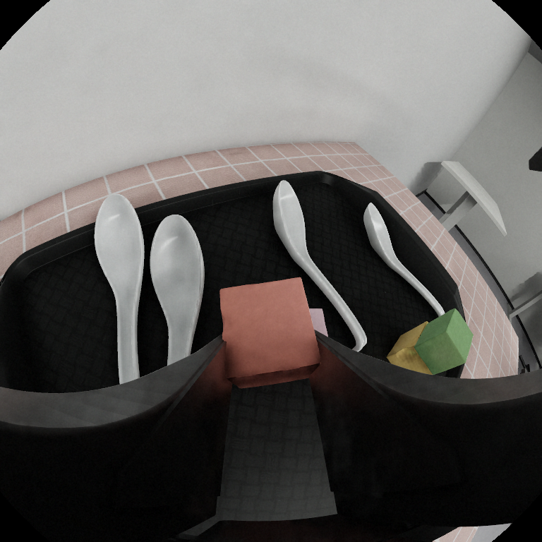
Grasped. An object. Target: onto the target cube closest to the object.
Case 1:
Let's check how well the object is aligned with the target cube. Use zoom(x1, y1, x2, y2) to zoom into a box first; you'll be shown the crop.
zoom(110, 240, 340, 470)
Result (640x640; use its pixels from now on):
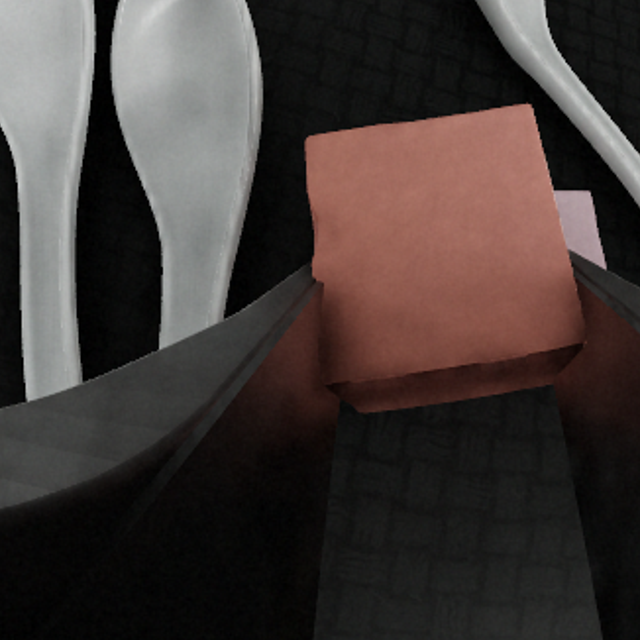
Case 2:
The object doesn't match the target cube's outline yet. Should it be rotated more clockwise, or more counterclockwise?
It should be rotated more clockwise.
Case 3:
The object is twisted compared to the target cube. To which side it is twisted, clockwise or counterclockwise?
Counterclockwise
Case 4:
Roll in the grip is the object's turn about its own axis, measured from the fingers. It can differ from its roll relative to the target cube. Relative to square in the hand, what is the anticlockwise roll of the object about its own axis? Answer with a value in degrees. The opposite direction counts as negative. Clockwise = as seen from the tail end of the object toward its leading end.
+7.1
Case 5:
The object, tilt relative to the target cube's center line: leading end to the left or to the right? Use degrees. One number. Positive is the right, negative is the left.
+20.3
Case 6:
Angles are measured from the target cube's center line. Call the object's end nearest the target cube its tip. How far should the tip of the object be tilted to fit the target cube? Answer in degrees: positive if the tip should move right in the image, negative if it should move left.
-20.3°
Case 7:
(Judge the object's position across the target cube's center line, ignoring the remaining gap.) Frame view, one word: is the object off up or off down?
down
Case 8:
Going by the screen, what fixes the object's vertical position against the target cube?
Bring it higher
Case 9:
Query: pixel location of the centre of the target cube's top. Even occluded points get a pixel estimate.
(534, 262)
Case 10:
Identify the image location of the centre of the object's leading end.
(443, 299)
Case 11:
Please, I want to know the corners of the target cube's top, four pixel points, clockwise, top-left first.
(445, 184), (590, 187), (621, 335), (465, 349)
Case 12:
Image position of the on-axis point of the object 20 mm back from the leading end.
(438, 261)
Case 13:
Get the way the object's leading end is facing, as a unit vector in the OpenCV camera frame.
[0.03, 0.56, 0.83]
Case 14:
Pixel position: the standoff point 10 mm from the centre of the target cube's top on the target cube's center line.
(557, 245)
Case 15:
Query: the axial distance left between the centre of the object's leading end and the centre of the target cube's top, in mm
8.8
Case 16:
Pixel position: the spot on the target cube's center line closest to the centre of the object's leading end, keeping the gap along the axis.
(554, 247)
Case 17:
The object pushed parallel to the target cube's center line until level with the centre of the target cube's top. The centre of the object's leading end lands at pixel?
(428, 311)
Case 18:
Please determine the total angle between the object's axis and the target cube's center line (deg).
20.3
